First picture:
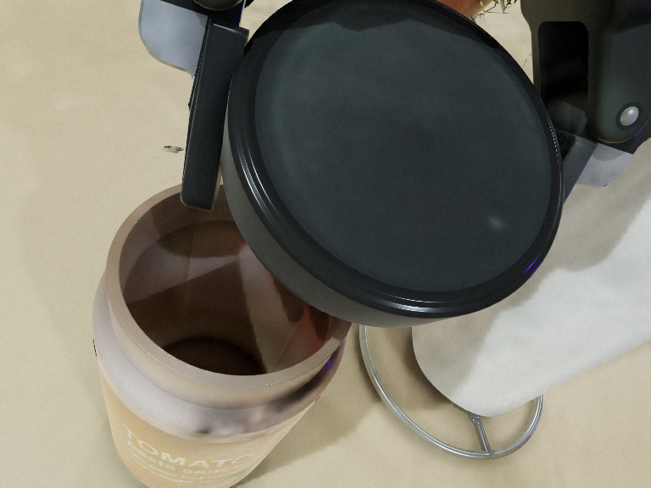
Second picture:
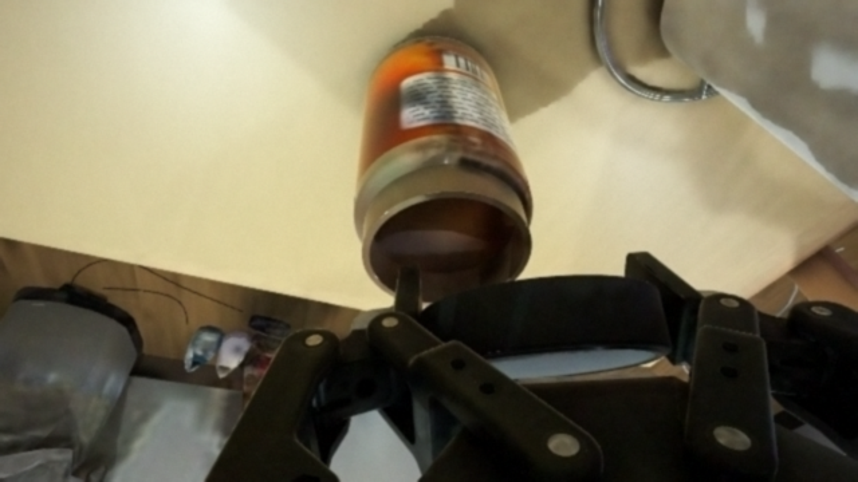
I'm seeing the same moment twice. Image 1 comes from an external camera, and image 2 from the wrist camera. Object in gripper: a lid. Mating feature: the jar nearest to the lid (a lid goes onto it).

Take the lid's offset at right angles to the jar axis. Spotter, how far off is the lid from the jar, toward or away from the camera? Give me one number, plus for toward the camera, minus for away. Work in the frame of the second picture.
+6.3 mm

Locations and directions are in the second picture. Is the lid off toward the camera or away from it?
toward

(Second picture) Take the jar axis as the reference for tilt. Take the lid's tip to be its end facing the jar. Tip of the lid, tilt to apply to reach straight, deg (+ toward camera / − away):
-22°

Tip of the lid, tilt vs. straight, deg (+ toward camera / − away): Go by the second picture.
22°
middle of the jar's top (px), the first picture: (243, 265)
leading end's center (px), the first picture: (381, 169)
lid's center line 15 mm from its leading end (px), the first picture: (410, 138)
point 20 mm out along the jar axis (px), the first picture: (258, 217)
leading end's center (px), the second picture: (533, 311)
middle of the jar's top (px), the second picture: (447, 257)
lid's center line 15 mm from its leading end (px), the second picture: (540, 358)
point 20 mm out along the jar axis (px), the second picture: (451, 298)
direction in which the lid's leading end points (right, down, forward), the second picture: [-0.06, -0.92, 0.38]
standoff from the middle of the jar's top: 35.0 mm
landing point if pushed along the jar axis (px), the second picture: (514, 234)
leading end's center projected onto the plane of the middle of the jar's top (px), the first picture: (333, 255)
